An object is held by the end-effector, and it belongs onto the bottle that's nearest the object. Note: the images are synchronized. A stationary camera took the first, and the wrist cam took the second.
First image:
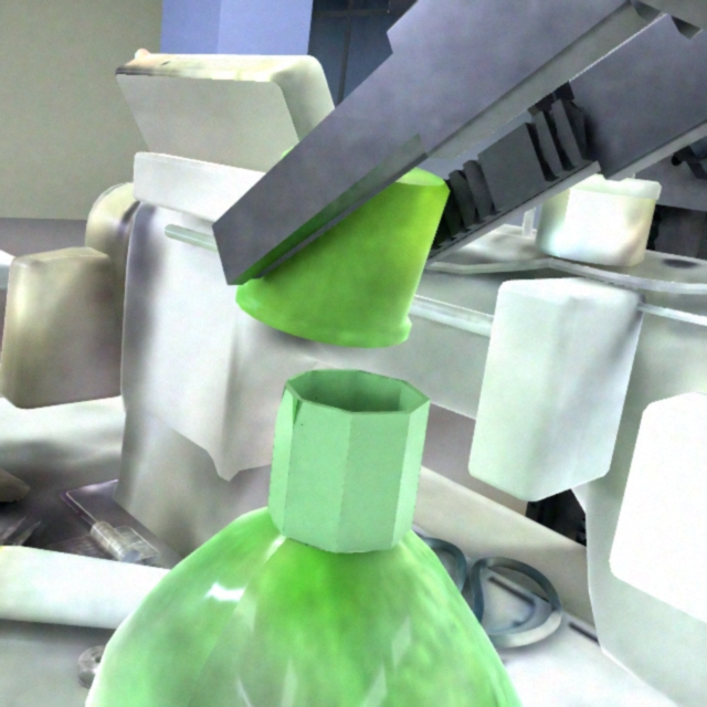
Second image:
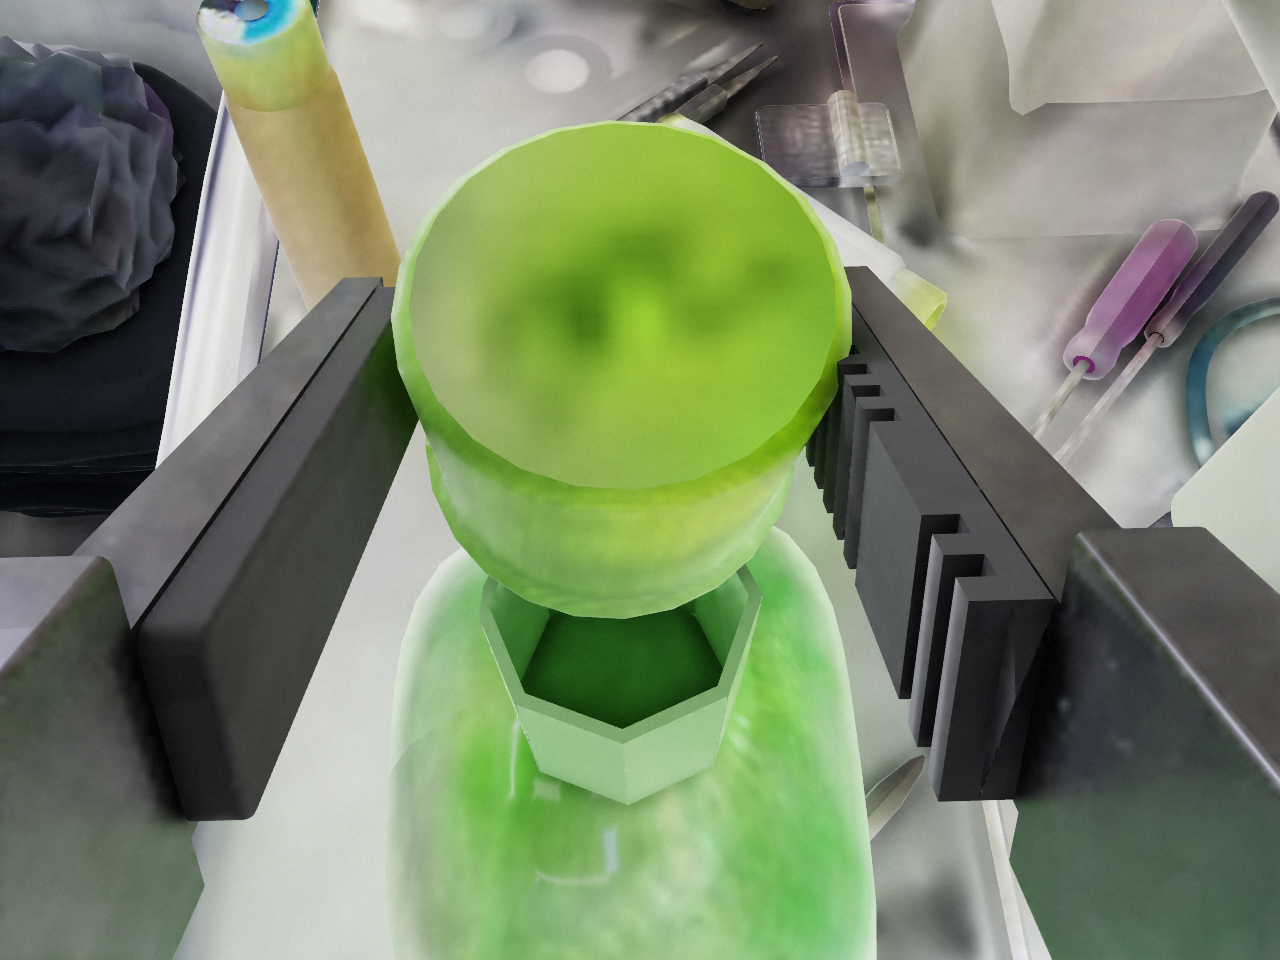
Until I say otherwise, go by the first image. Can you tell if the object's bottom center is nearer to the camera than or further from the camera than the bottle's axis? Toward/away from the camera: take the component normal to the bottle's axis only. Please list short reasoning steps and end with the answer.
The first image: bottom at (322, 317), bottle at (355, 389)
The second image: bottom at (610, 444), bottle at (619, 599)
Let g be the gap along the axis, d the offset away from the first image's camera, and s the offset to the right in the first image
s ≈ -8.6 mm
In the first image it looks 14.1 mm out along the axis: 0.96 g + 0.3 d + 0.01 s = 14.1
In the second image it looks -0.1 mm across the axis (right is positive): 0.7 d + 0.71 s = -0.1
Solving: g = 12.1 mm, d = 8.6 mm
Final answer: further
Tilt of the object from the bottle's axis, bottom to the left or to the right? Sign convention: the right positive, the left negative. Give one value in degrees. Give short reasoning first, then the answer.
Bottom at (322, 317)
20 mm back along its center line: (342, 225)
If it were straight, that would be at (333, 222)
The difference has a component of 9.7 px to the right
At about 4.93 px/mm, that's 9.7 / 4.93 = 2.0 mm
Its top leans asin(2.0 / 20) = 6° that way, so its bottom points to the left
Final answer: -6
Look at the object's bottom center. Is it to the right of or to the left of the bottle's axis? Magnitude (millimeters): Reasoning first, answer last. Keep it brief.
Bottom at (322, 317), bottle at (355, 389)
Gap along the axis ≈ 12.2 mm
Pushed straight on, it lands at (315, 372)
Its miss has a component of 40.9 px to the left
Scale that way ≈ 4.78 px/mm
Offset = 40.9 / 4.78 = 8.6 mm
Final answer: 8.6 mm left
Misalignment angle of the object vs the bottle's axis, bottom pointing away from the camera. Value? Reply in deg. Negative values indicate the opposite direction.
6
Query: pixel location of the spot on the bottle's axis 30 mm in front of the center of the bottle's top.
(374, 243)
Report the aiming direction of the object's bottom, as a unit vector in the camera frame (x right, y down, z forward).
[-0.22, 0.91, 0.36]
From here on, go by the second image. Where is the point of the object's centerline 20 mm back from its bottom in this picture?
(604, 354)
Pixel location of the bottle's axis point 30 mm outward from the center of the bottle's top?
(612, 459)
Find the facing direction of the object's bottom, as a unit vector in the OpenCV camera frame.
[0.00, 0.35, 0.94]
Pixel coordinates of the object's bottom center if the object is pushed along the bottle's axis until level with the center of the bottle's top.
(613, 499)
